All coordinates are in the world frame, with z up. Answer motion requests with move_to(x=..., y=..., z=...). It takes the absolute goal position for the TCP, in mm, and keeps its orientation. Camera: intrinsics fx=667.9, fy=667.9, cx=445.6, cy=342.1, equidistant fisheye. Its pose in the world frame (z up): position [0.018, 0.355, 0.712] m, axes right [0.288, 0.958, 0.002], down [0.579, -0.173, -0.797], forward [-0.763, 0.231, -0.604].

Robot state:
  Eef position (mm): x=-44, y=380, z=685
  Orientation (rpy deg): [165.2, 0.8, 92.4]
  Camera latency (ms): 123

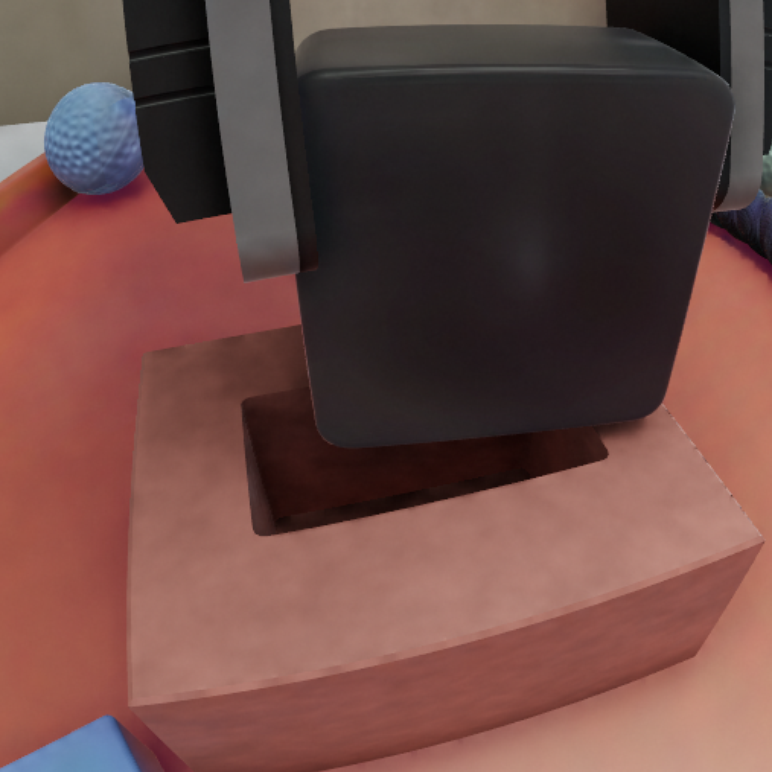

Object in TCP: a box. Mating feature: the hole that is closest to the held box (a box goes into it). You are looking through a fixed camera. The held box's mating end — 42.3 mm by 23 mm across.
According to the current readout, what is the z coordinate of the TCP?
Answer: 685
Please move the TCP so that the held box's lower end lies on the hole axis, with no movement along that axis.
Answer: move_to(x=-40, y=370, z=685)
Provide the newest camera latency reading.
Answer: 123 ms
